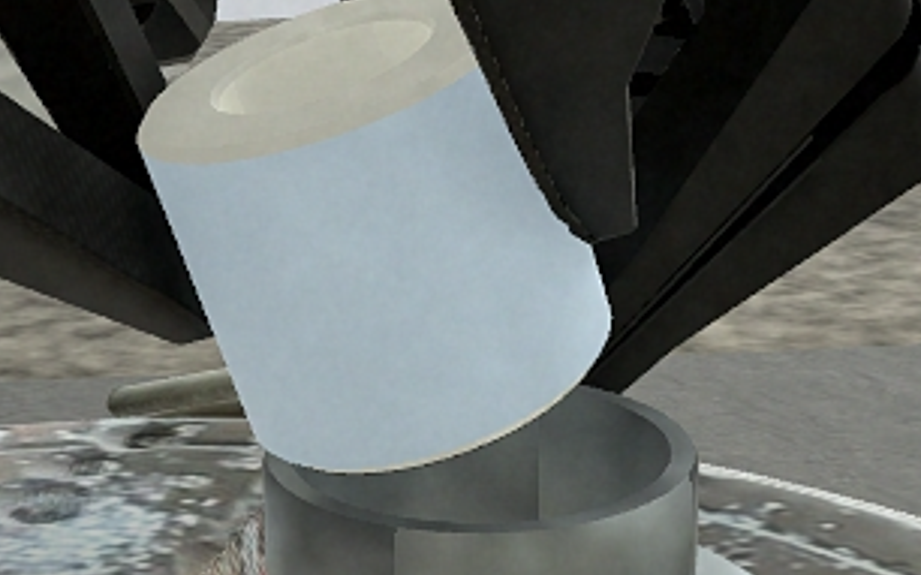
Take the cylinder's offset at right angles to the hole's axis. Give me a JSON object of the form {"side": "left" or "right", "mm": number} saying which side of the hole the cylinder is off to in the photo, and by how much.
{"side": "left", "mm": 4.1}
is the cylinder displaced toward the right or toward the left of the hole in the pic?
toward the left
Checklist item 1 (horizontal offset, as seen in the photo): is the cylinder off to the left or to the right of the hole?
Left
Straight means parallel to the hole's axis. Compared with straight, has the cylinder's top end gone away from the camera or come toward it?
Toward
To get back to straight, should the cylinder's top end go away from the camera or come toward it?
Away
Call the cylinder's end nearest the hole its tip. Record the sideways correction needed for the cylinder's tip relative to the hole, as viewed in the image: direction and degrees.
Left, 16°
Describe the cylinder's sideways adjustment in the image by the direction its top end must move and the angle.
Right, 16°
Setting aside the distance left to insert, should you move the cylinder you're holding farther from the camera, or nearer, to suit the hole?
Nearer
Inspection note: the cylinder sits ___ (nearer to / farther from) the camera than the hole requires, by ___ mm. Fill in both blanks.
Farther from, 2.3 mm
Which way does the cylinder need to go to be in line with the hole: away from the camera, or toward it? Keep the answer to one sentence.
It needs to go toward the camera.
